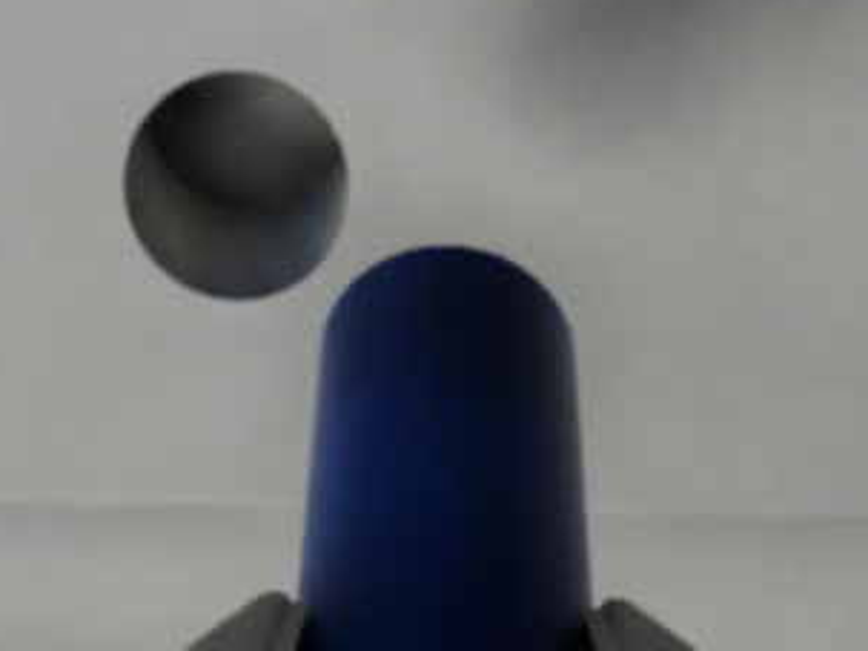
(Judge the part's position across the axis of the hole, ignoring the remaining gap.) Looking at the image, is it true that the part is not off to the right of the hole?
No
